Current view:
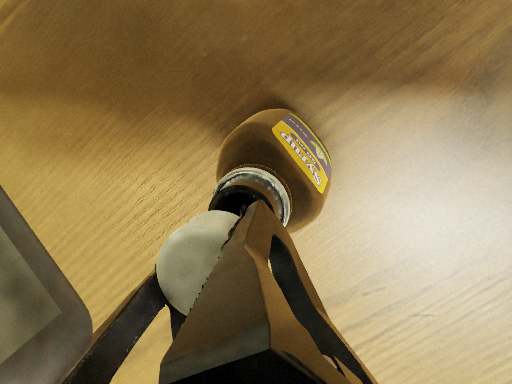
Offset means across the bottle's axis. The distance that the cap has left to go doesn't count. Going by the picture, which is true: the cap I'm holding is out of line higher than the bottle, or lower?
lower

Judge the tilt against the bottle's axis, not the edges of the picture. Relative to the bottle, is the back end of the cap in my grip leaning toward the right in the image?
No

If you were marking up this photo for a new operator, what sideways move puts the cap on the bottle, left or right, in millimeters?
Right, 1.0 mm

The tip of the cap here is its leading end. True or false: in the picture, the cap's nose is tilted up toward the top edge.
False
